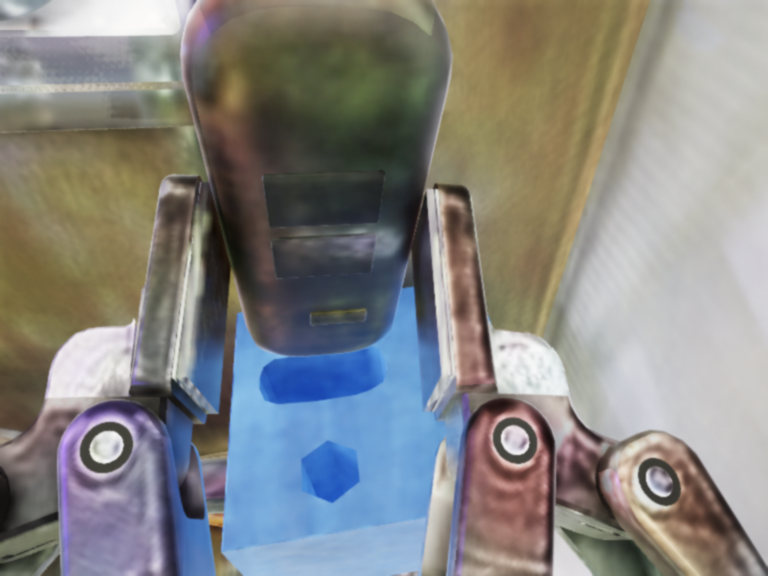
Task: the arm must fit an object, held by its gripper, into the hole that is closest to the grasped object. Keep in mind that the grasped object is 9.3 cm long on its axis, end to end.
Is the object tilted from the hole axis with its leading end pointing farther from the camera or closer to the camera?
farther
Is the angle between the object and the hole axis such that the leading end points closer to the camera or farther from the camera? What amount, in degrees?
12° farther
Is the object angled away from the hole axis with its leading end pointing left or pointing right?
left
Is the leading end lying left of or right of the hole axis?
right
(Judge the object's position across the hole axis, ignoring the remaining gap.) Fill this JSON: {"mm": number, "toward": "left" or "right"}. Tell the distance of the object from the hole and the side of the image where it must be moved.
{"mm": 2.3, "toward": "left"}
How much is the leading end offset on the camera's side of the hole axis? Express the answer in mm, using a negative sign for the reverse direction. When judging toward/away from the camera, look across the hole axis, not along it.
9.5
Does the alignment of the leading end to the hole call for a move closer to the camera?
no
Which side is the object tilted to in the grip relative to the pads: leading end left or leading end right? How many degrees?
0°
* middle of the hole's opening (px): [323, 375]
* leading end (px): [322, 340]
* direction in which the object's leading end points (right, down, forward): [-0.09, 0.54, 0.84]
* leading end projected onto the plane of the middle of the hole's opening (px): [336, 397]
